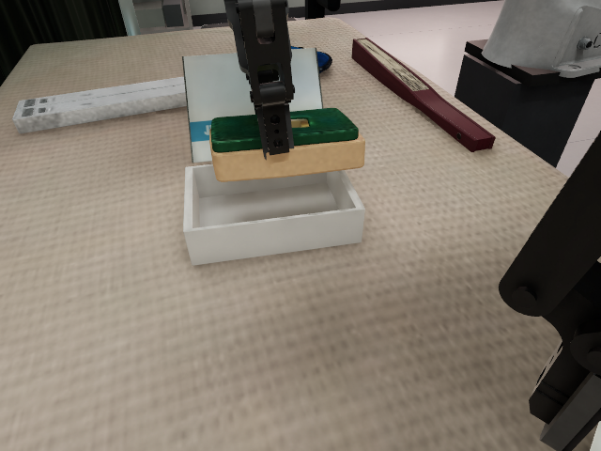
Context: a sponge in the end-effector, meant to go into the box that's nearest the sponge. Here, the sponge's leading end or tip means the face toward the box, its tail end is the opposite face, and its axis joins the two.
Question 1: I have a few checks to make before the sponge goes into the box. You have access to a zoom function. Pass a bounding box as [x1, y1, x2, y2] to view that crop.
[100, 0, 470, 370]
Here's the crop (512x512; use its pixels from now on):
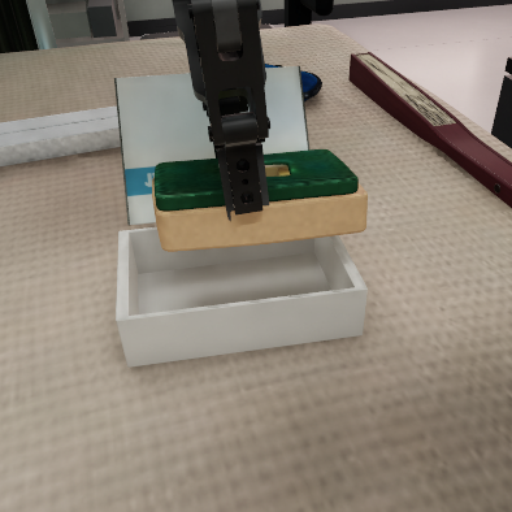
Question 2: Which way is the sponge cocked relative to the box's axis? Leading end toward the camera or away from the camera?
Toward
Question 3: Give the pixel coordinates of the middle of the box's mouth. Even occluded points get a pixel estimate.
[234, 256]
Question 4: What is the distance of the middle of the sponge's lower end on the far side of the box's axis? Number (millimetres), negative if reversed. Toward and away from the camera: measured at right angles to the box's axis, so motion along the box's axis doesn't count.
+4.0
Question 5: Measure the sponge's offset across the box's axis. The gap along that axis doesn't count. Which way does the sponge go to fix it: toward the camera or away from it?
Toward the camera, 4.0 mm.
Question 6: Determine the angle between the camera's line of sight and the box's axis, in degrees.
56.2°
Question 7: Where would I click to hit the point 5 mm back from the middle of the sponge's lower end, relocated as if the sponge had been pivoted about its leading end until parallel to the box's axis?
[256, 213]
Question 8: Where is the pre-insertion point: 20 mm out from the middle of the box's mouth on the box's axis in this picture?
[232, 227]
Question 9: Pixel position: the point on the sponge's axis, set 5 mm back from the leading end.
[255, 213]
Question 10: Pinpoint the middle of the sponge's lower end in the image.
[256, 221]
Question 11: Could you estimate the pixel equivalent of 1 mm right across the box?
1.7
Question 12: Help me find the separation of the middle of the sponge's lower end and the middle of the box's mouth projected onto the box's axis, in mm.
21.1 mm
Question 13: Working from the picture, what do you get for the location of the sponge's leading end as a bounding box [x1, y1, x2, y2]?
[155, 192, 370, 256]
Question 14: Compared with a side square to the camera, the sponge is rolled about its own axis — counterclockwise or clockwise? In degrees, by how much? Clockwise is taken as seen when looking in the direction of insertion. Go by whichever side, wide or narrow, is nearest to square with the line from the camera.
Counterclockwise, 6.1°
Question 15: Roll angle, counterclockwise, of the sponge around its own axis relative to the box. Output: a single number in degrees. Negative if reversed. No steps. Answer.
-0.7
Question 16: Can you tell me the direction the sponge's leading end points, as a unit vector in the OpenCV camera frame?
[0.04, 0.86, 0.51]
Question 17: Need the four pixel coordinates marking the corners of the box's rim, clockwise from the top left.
[130, 230], [318, 210], [355, 287], [127, 315]
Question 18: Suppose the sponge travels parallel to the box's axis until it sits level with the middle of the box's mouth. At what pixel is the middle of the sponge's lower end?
[257, 251]
